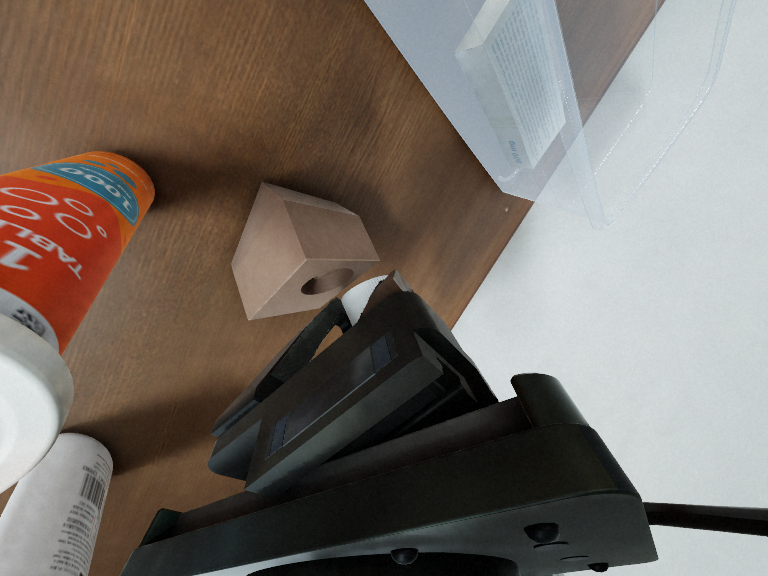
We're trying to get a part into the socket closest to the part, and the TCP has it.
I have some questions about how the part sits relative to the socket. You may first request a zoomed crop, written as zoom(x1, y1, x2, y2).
zoom(240, 160, 450, 370)
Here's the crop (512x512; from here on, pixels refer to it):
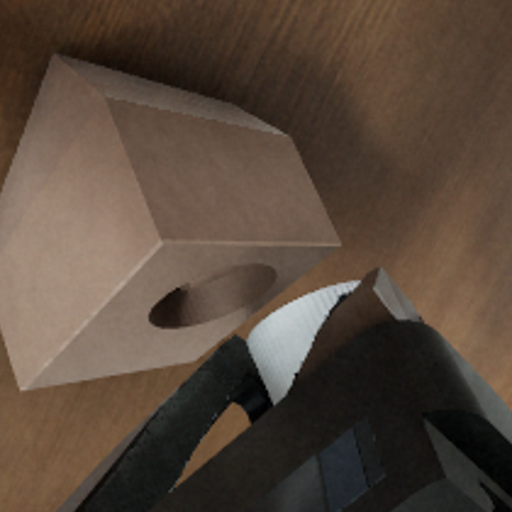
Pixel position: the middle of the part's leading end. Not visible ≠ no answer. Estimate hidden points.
(311,316)
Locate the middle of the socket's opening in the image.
(214,298)
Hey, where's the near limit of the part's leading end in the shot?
(307,294)
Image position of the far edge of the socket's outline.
(226,315)
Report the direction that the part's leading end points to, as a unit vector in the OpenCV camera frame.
[-0.42, -0.87, 0.27]
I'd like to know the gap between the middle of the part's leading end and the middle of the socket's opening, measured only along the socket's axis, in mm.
15.0 mm
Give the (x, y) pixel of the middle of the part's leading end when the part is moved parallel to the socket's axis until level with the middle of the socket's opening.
(285,257)
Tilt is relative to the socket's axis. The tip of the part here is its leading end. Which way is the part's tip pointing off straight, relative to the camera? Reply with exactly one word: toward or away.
away
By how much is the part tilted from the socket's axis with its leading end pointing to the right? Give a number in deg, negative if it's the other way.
-0.5
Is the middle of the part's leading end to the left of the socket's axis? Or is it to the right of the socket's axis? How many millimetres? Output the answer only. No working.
right, 18.1 mm
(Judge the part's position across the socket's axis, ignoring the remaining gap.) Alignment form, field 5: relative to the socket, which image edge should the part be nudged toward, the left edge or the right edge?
Left edge
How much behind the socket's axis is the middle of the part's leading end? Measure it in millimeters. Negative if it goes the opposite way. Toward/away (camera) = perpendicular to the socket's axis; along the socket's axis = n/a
-7.1
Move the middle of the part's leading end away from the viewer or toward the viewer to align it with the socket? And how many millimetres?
away, 7.1 mm
